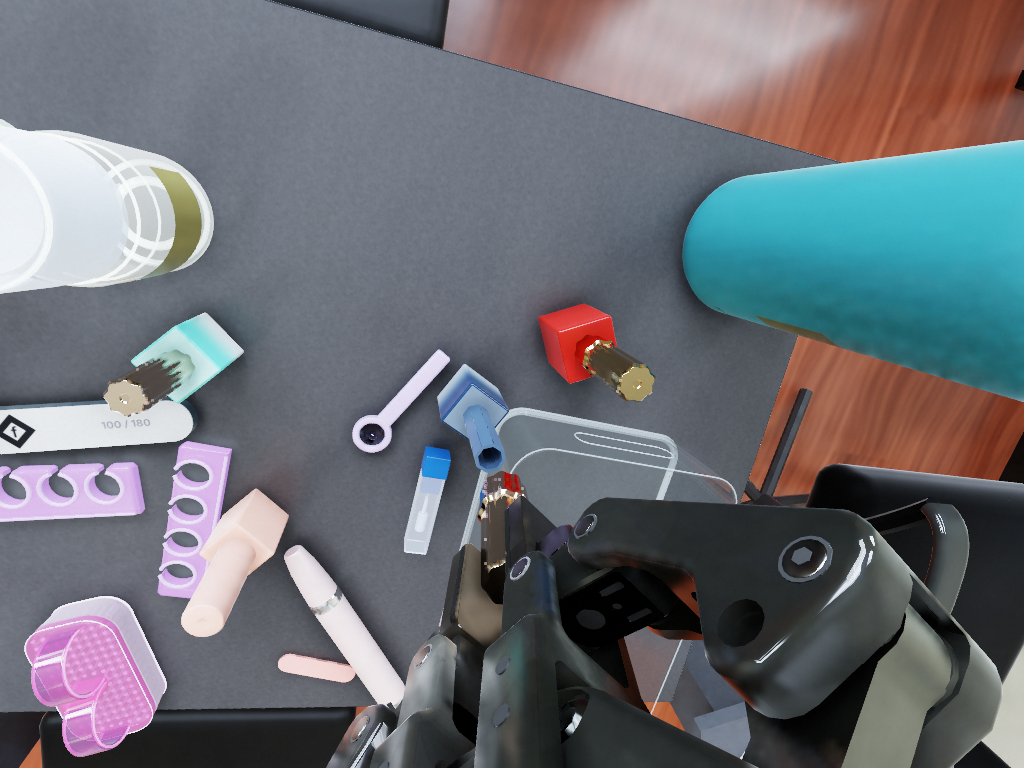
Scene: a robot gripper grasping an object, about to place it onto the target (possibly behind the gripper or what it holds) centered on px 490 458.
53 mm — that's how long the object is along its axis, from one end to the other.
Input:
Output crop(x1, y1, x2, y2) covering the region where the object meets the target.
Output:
crop(440, 410, 560, 530)
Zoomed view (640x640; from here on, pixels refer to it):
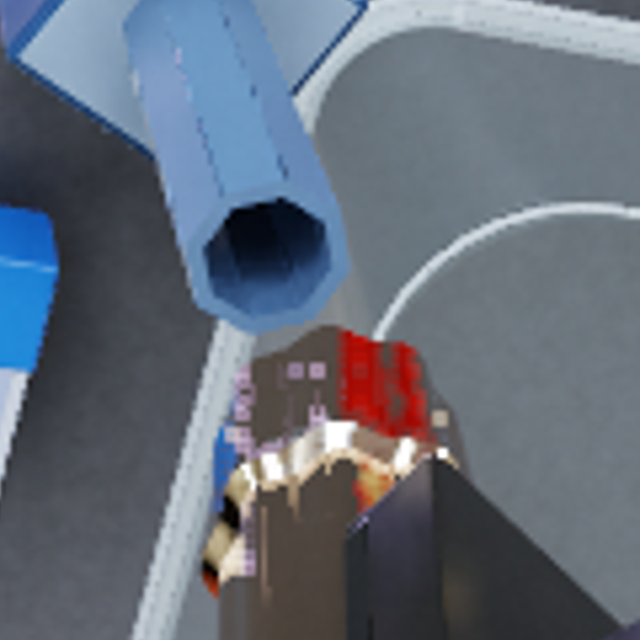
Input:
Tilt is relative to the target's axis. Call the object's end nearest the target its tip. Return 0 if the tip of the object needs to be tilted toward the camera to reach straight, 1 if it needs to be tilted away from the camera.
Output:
0
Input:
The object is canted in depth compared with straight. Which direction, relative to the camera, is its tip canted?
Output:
Away from the camera
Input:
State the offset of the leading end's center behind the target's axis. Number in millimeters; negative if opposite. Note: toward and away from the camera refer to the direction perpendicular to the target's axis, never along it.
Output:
-0.1
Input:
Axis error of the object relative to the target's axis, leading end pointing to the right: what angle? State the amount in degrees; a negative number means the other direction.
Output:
6
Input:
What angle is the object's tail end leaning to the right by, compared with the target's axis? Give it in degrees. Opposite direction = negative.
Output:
-6
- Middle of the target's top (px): x=268, y=258
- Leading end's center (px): x=336, y=437
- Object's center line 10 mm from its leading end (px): x=343, y=508
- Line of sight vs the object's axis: 27 degrees
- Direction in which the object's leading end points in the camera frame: [-0.06, -0.27, 0.96]
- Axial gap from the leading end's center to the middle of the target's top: 29.2 mm
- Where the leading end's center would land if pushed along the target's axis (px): x=272, y=254
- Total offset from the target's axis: 0.4 mm
